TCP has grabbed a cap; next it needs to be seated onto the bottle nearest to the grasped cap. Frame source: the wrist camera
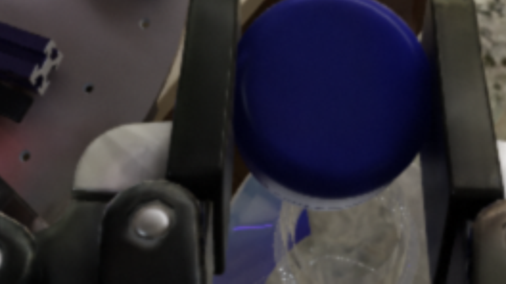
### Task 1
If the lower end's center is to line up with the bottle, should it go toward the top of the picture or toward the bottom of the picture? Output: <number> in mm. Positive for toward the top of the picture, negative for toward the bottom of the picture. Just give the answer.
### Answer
-6.5
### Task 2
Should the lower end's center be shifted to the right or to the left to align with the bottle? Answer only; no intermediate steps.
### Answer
Right
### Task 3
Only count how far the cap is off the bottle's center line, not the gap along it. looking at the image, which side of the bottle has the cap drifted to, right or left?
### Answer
left
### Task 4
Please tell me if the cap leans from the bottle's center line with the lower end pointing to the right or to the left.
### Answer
Left
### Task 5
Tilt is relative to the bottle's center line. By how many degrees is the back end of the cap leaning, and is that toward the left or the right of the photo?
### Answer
5°, toward the right.
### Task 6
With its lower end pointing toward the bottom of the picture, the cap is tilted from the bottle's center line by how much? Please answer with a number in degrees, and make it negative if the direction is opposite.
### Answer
-9
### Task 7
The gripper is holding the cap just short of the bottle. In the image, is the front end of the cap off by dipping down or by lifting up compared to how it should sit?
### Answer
up
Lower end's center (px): [323, 114]
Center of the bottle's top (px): [345, 218]
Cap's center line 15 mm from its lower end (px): [328, 95]
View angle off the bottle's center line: 14°
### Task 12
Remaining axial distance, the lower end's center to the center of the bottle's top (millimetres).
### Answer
Unclear when looking along the axis: roughly 25 to 46 mm. A side view would settle it.
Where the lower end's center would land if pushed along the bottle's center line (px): [331, 185]
